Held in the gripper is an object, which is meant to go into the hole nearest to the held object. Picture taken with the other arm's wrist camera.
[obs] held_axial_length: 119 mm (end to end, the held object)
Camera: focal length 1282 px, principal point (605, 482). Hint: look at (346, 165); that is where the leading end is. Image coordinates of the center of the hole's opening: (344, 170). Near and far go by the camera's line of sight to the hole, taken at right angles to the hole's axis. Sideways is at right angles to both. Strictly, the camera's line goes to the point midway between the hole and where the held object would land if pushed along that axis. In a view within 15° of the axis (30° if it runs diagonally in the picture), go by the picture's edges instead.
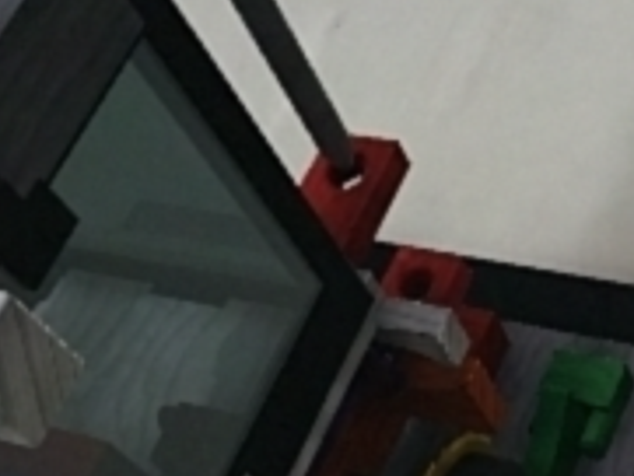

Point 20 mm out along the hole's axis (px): (308, 110)
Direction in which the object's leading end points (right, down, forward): [0.22, 0.47, 0.86]
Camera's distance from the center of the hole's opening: 32.0 cm
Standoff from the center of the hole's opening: 2.9 mm
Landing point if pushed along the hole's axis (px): (352, 173)

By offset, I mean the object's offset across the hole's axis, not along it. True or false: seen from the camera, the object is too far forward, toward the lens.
True
